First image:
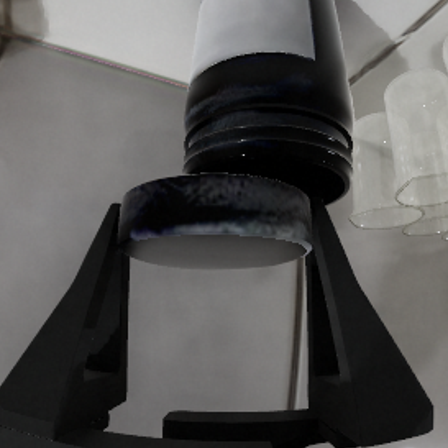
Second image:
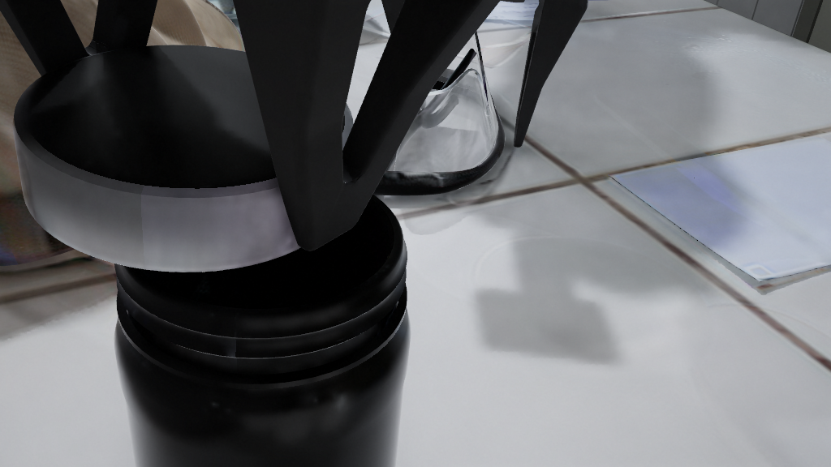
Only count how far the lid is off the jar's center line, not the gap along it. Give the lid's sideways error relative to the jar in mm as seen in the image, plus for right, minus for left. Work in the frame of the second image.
-14.0 mm

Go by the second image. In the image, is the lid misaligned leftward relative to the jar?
Yes

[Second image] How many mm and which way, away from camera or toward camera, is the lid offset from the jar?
11.1 mm away from the camera.

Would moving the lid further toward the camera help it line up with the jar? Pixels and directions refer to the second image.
Yes

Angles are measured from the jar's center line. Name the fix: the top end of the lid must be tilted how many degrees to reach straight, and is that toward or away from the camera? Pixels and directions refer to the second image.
3 degrees away from the camera

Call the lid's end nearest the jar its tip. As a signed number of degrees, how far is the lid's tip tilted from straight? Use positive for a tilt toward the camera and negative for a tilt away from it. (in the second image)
-3°

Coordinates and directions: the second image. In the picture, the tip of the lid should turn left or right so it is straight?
right

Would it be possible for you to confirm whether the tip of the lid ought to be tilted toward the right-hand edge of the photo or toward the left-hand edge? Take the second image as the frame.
It ought to be tilted toward the right-hand edge.

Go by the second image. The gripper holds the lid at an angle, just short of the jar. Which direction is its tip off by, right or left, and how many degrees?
Left, 3 degrees
